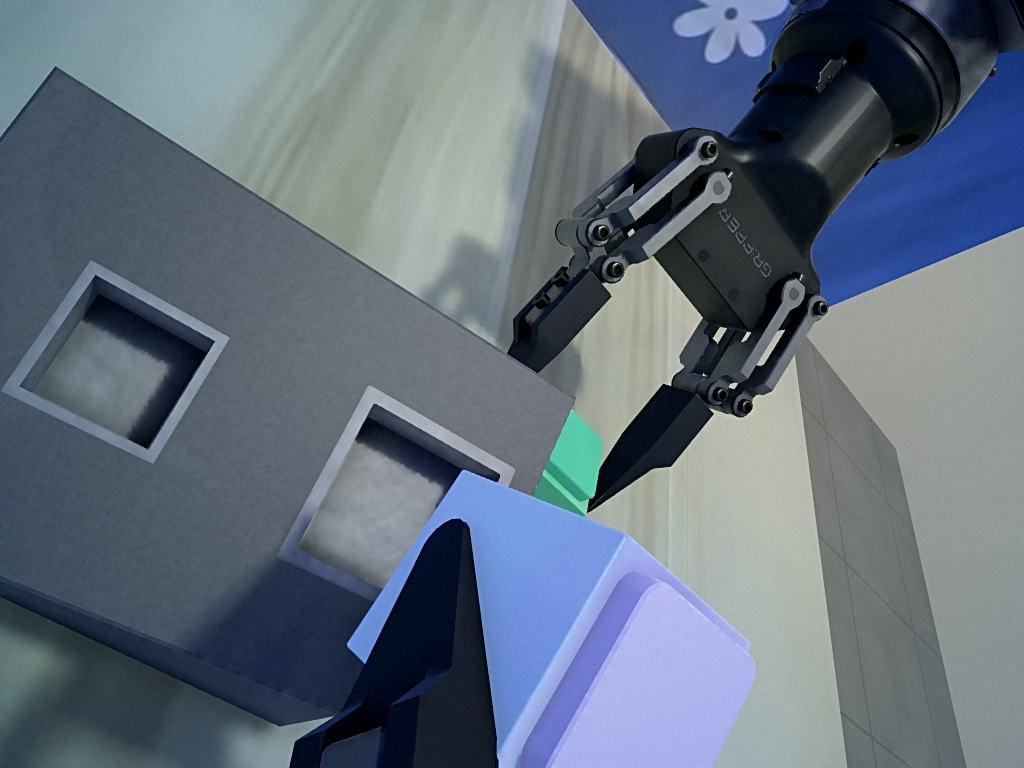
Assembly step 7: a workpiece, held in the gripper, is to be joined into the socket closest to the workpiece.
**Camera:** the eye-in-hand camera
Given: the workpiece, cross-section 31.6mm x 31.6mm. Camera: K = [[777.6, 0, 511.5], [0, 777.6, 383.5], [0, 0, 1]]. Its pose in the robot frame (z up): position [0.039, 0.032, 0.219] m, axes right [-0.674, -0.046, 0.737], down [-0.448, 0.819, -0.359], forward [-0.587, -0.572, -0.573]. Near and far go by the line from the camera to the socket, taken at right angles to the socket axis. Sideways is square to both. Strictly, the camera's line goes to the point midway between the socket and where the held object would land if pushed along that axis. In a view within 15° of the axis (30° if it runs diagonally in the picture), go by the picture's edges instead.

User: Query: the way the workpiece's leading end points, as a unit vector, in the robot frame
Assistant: [-0.05, -0.53, -0.84]
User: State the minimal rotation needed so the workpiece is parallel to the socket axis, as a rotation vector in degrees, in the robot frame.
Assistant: [6, 10, -7]
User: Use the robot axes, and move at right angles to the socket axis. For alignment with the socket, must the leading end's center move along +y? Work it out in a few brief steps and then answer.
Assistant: Move down in the image ≈ -11.6 mm, along [-0.09, 0.90, -0.42]
Move farther from the camera ≈ -3.3 mm, along [-0.96, 0.04, 0.27]
y: -11.6 × 0.9 + -3.3 × 0.04 = -10.6 mm
=> No
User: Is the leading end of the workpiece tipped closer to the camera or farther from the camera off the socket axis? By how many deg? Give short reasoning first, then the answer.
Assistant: Leading end at (473, 599)
30 mm back along its center line: (591, 675)
If it were straight, that would be at (564, 638)
The difference has a component of 39.2 px farther from the camera
At about 6.45 px/mm, that's 39.2 / 6.45 = 6.1 mm
Its back end leans asin(6.1 / 30) = 12° that way, so its leading end points closer to the camera
=> 12° closer
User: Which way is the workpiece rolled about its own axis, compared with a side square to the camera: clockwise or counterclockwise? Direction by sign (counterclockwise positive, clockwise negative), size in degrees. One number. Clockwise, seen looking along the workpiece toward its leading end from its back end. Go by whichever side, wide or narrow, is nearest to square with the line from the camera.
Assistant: -1
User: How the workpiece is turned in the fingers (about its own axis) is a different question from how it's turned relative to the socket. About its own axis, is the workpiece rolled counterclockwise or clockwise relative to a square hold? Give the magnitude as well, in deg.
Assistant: 0°
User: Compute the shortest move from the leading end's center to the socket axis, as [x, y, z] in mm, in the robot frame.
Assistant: [4.1, -10.6, 4.0]
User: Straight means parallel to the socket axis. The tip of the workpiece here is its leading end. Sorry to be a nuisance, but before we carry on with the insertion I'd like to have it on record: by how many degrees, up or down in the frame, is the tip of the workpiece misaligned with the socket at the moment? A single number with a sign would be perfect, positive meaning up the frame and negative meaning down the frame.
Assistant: +7°
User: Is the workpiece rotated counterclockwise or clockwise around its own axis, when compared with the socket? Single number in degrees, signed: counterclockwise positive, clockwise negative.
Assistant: -6
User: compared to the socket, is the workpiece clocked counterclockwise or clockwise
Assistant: clockwise
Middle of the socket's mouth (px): (405, 509)
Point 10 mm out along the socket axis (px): (421, 513)
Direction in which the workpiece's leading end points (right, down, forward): [-0.56, -0.11, 0.82]
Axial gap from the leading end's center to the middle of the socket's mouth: 37.6 mm
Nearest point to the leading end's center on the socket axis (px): (477, 524)
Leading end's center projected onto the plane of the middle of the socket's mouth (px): (401, 568)
